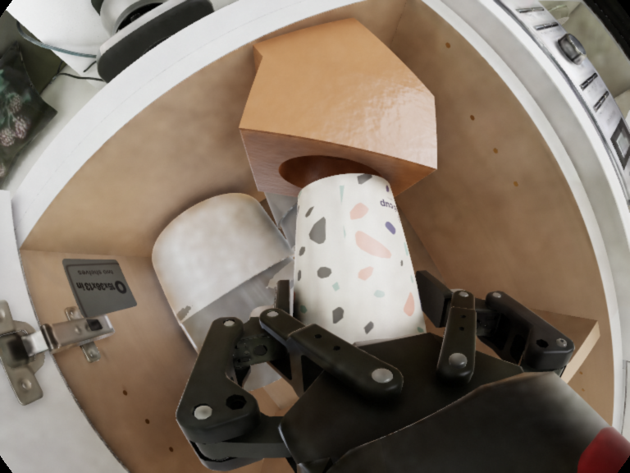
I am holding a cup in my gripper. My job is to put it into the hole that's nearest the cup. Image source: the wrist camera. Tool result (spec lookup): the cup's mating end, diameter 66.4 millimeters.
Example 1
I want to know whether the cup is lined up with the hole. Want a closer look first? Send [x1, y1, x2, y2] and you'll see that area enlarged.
[160, 90, 480, 410]
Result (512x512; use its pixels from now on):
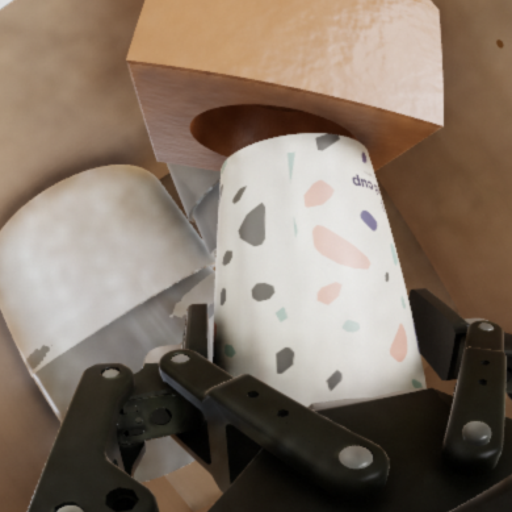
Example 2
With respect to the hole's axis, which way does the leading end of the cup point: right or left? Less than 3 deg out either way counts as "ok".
Left
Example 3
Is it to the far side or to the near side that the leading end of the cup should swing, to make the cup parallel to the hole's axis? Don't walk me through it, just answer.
Near side
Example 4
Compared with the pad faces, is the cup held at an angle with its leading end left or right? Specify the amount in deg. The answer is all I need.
1 deg left
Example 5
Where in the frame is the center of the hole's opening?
[274, 142]
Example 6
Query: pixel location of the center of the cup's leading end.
[294, 165]
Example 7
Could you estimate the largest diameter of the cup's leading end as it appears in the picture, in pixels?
149
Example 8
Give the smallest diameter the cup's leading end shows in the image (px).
56
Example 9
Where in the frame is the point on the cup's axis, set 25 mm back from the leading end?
[301, 226]
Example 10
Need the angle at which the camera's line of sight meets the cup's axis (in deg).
68
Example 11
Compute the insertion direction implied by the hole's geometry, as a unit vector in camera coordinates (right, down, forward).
[0.15, -0.98, 0.14]
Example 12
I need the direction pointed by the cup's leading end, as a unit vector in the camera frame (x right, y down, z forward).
[-0.08, -0.97, 0.23]
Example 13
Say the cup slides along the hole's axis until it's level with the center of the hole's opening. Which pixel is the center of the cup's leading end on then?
[297, 145]
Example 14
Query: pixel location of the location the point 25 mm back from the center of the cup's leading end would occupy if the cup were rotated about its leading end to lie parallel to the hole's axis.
[286, 226]
